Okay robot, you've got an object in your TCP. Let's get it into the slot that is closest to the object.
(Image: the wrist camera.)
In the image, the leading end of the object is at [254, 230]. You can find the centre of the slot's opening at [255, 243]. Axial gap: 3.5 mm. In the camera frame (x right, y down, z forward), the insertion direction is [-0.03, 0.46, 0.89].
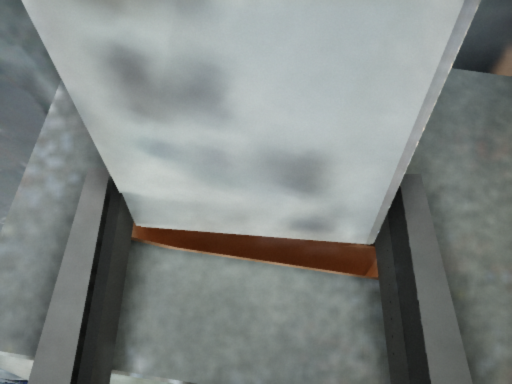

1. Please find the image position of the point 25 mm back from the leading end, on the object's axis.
[250, 168]
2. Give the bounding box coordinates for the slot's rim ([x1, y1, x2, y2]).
[132, 209, 382, 276]
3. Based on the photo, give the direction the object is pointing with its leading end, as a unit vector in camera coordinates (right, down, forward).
[0.02, 0.47, 0.88]
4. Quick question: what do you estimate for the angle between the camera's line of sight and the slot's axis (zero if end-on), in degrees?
22
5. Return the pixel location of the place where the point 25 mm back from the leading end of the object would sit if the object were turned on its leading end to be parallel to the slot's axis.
[259, 170]
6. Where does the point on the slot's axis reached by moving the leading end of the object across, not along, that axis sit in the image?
[256, 237]
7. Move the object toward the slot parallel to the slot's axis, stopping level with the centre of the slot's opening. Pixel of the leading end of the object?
[254, 236]
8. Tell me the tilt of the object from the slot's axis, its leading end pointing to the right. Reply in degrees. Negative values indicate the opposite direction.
3
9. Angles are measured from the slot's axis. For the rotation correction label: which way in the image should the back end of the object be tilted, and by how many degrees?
Right, 3°
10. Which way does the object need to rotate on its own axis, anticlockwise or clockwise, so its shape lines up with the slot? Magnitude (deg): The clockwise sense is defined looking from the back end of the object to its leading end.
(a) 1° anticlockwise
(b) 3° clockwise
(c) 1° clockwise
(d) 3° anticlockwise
b
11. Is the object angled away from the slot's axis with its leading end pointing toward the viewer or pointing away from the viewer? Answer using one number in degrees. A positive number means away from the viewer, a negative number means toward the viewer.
-1
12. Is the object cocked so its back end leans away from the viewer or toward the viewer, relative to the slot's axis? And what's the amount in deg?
1° away
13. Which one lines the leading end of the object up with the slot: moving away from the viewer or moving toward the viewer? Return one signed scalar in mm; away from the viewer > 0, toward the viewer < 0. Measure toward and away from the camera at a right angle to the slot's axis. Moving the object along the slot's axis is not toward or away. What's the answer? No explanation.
-1.5
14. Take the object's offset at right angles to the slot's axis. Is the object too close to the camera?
No.
